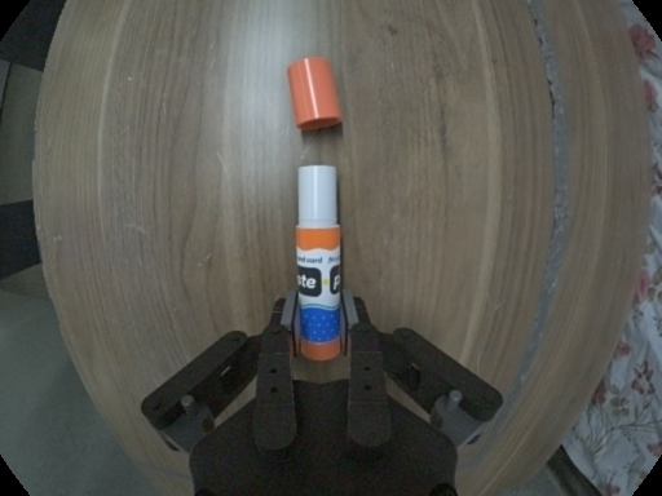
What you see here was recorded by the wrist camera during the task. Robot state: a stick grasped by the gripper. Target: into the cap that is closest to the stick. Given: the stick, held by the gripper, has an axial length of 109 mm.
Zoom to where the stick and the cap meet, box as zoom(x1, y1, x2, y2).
zoom(180, 70, 450, 340)
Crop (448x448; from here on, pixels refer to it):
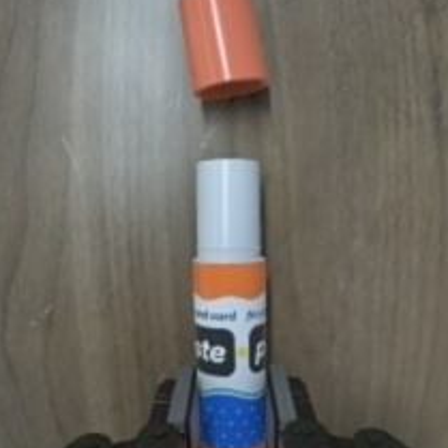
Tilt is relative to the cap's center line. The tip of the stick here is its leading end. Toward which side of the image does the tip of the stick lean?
Right
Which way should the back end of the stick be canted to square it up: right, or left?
It should be canted right.
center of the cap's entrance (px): (230, 89)
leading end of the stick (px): (228, 163)
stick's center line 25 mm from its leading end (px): (228, 238)
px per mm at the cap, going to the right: 3.1
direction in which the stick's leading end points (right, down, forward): [-0.01, -0.99, -0.17]
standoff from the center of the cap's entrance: 24.5 mm
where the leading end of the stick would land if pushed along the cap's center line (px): (215, 92)
